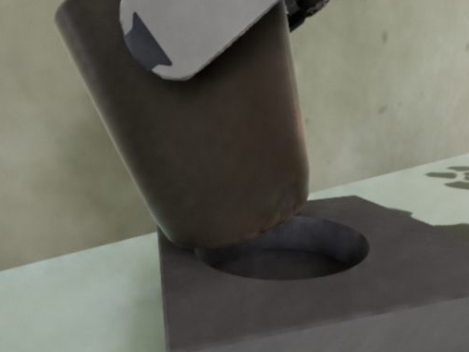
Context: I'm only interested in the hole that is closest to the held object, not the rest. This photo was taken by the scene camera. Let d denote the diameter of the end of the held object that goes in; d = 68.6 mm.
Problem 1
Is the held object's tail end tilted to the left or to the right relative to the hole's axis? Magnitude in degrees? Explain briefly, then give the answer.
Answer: Leading end at (237, 211)
50 mm back along its center line: (197, 89)
If it were straight, that would be at (230, 83)
The difference has a component of 32.1 px to the left
At about 2.67 px/mm, that's 32.1 / 2.67 = 12.0 mm
Its tail end leans asin(12.0 / 50) = 14° that way, so its leading end points to the right
Answer: 14° left

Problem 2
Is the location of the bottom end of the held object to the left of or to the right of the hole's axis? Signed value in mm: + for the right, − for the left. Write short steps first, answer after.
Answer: Leading end at (237, 211), hole at (279, 240)
Gap along the axis ≈ 9.2 mm
Pushed straight in, it lands at (238, 231)
Its miss has a component of 41.0 px to the left
Scale that way ≈ 2.32 px/mm
Offset = 41.0 / 2.32 = 17.7 mm
Answer: -17.7

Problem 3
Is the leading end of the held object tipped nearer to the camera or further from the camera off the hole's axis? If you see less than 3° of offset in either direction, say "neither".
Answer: Further

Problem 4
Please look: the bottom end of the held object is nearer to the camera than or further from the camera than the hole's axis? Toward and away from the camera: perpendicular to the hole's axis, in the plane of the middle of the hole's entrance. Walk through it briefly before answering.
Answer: Leading end at (237, 211), hole at (279, 240)
Gap along the axis ≈ 9.2 mm
Pushed straight in, it lands at (238, 231)
Its miss has a component of 10.2 px further from the camera
Scale that way ≈ 0.81 px/mm
Offset = 10.2 / 0.81 = 12.6 mm
Answer: Further

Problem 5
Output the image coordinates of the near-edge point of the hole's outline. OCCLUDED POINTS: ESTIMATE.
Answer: (286, 280)

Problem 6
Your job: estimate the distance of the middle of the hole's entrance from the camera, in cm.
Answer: 13.7 cm

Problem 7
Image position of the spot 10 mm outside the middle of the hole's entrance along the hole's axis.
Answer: (279, 216)

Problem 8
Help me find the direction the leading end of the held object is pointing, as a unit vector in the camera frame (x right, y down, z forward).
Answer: [0.29, 0.83, 0.47]

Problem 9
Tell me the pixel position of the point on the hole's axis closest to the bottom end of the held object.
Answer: (279, 218)
